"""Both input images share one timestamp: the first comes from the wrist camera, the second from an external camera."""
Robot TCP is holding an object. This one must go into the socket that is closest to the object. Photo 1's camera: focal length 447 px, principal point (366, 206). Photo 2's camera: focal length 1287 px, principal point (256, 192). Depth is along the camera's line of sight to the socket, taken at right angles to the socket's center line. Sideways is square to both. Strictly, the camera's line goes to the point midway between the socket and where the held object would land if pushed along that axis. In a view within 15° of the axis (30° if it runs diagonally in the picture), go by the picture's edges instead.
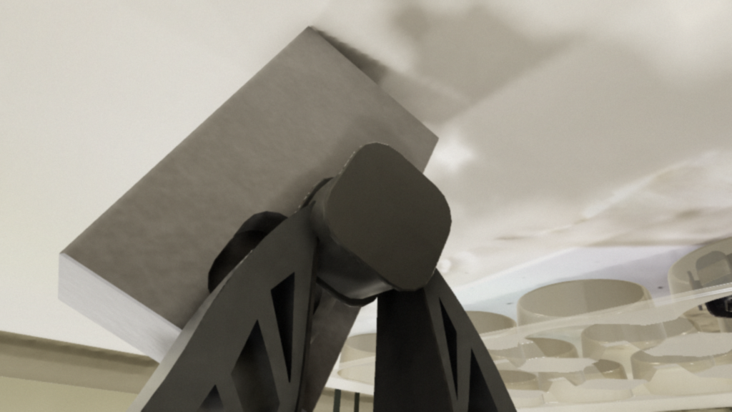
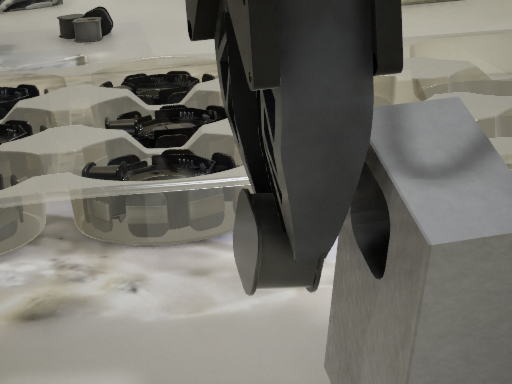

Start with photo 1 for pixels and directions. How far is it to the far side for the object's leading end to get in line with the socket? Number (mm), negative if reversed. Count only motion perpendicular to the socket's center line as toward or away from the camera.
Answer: -10.8

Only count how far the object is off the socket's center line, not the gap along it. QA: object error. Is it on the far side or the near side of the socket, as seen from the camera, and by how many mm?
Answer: Far side, 10.8 mm

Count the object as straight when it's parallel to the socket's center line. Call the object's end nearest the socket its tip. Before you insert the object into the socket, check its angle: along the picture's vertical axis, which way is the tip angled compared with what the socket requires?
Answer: Up

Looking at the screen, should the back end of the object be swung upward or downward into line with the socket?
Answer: upward

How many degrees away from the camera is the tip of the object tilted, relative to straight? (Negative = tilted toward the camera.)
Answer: 4°

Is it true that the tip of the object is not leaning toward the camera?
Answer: Yes
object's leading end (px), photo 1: (343, 241)
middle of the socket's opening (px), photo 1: (281, 277)
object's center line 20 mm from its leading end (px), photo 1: (392, 214)
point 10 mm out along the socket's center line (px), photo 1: (298, 263)
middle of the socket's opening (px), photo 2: (369, 219)
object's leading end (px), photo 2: (314, 238)
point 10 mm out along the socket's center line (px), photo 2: (336, 224)
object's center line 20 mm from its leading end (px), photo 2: (248, 241)
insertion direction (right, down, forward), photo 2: [0.96, -0.13, 0.24]
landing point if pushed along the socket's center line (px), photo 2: (359, 232)
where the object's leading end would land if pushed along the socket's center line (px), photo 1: (317, 261)

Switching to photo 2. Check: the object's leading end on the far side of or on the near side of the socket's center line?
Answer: far side

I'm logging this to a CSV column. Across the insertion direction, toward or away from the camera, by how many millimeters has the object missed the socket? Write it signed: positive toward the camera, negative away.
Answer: -10.6
